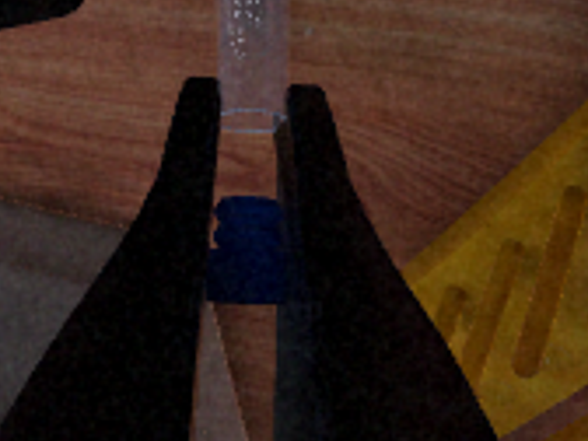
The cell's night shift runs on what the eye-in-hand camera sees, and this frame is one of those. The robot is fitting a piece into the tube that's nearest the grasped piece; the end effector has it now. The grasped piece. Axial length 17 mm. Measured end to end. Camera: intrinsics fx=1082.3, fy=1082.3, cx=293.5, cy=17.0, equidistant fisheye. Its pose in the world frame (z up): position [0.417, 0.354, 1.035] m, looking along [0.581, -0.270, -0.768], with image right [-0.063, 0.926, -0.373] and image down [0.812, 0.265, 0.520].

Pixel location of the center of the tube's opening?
[251, 122]

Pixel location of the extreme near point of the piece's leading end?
[248, 195]

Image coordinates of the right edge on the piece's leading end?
[282, 200]

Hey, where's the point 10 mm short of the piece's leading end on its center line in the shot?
[246, 261]

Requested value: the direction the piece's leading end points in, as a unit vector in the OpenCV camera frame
[0.02, -0.96, 0.29]

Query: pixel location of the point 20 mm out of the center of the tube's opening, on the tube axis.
[248, 242]

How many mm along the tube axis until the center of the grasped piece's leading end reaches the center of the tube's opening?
12.7 mm

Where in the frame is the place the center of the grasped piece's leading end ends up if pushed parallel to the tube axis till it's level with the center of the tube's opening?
[250, 125]

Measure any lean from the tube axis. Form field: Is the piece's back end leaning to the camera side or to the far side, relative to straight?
The back end leans 6° to the far side.

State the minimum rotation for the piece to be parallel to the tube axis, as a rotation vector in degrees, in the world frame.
[0, -5, 3]

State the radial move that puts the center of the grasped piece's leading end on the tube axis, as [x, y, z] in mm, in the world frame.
[-1.4, 0.4, 0.7]

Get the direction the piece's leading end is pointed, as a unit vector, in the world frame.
[-0.61, -0.31, -0.73]

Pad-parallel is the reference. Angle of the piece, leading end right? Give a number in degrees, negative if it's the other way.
0

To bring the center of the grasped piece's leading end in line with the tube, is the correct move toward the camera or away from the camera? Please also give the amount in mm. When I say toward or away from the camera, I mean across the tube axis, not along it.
Toward, 1.6 mm
